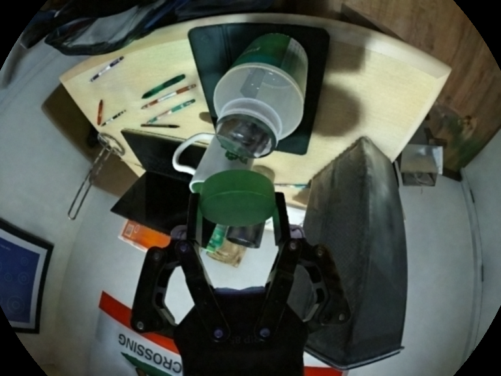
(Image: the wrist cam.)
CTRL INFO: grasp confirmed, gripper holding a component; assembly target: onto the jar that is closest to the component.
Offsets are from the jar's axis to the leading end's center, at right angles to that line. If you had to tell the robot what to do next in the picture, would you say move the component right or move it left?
I'd say move it left.
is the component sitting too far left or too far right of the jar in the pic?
too far right
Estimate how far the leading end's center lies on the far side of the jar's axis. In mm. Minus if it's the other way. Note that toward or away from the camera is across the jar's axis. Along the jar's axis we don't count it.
31
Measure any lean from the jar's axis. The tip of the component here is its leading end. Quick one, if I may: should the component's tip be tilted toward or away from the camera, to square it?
Toward
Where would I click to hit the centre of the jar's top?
(244, 139)
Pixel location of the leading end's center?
(237, 192)
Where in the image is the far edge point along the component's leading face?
(233, 209)
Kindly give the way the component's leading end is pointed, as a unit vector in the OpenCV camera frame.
[-0.04, -0.83, 0.55]
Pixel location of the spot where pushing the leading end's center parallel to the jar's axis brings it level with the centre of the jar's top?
(247, 163)
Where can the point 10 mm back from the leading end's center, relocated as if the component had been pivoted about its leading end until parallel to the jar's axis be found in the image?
(234, 203)
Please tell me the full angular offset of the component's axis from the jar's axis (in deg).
18
